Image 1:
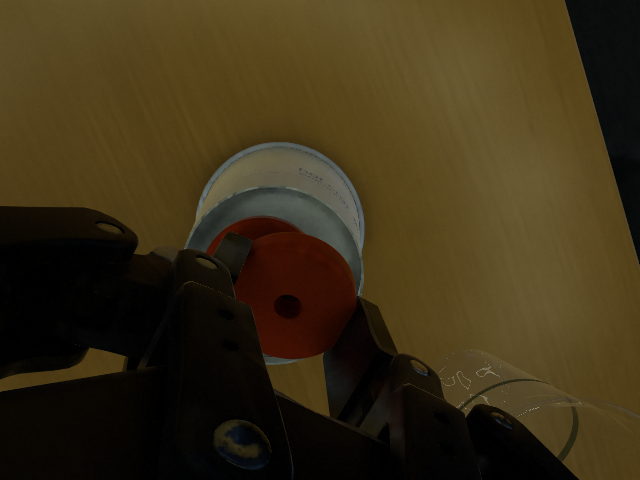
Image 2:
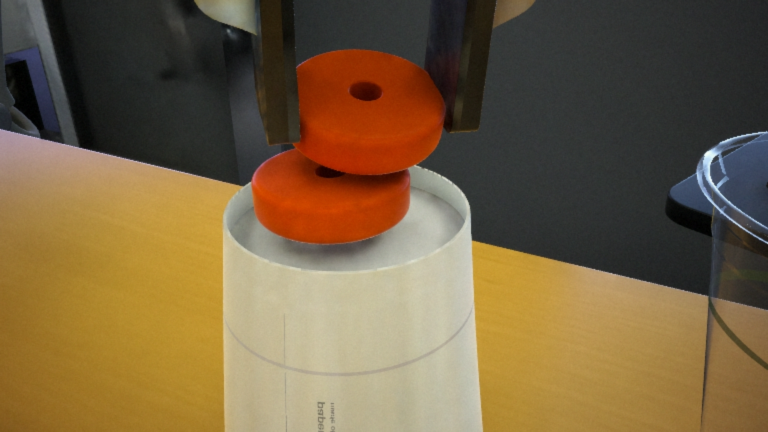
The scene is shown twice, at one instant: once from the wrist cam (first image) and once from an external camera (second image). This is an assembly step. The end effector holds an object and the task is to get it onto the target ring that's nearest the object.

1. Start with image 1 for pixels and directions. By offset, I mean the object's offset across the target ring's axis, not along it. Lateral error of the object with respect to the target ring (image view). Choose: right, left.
Right
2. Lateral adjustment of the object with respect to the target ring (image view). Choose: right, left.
Left
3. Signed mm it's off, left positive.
-9.3 mm
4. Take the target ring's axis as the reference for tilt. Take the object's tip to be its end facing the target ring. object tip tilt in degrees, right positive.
6.6
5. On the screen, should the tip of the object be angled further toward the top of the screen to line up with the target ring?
No
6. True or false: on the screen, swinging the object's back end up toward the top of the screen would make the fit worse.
False
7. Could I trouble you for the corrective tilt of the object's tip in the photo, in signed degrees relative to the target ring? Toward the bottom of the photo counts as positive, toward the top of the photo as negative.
+16.6°
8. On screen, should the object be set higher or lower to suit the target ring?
higher
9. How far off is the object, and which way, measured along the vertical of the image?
0.7 mm toward the bottom
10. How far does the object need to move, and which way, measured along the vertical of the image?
0.7 mm toward the top
